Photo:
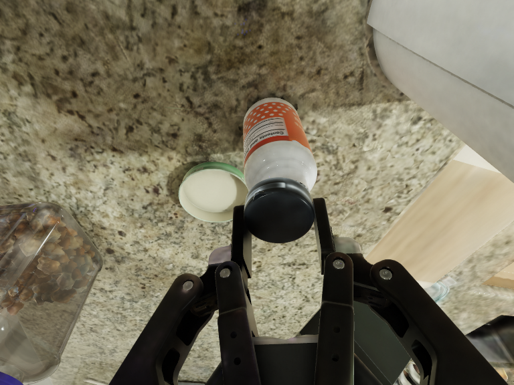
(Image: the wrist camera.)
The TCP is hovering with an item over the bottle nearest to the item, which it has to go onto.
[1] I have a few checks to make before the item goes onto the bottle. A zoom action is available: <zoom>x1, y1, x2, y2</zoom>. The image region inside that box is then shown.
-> <zoom>210, 150, 340, 280</zoom>
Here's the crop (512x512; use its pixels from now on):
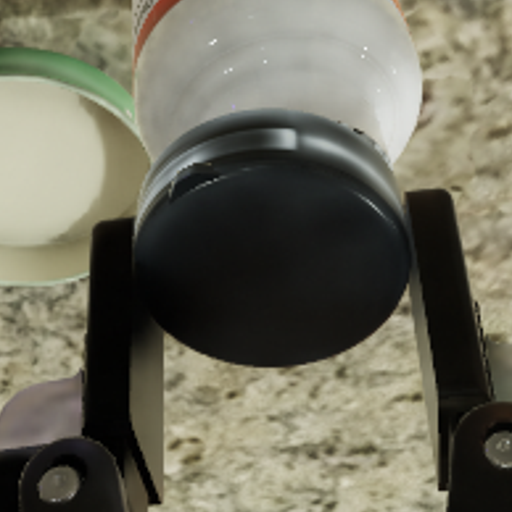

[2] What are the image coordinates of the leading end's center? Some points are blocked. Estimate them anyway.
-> (268,215)

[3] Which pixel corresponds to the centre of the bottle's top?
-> (295,195)

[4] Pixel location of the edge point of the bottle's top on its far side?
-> (305,264)

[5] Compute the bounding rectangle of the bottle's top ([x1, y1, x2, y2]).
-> [194, 116, 394, 265]

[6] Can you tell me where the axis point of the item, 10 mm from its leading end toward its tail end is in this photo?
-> (270,258)

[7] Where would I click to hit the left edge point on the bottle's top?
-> (195,212)

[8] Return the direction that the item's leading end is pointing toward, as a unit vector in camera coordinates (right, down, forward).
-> [0.04, -0.60, 0.80]

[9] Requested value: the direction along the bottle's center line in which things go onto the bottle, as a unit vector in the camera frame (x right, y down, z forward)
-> [-0.05, -0.65, 0.76]

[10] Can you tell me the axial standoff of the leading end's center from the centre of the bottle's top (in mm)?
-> 6 mm

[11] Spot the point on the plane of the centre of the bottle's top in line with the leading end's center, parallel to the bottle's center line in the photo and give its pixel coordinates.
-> (264,190)

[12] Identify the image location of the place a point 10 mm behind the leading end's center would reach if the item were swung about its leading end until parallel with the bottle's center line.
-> (275,261)

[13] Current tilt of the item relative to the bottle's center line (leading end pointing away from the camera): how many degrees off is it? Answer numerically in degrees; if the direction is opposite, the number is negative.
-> 5

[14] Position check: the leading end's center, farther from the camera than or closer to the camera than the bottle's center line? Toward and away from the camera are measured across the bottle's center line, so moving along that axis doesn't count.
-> Closer

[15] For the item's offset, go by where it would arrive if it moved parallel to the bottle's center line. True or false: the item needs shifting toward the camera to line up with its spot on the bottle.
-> False

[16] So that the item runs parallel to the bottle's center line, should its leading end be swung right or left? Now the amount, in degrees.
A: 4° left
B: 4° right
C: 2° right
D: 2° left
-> A

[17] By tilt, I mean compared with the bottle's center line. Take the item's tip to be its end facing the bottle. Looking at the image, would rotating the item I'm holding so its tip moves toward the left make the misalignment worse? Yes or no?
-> No

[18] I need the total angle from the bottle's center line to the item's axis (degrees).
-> 6°

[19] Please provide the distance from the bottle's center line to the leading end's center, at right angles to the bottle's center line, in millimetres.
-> 5 mm
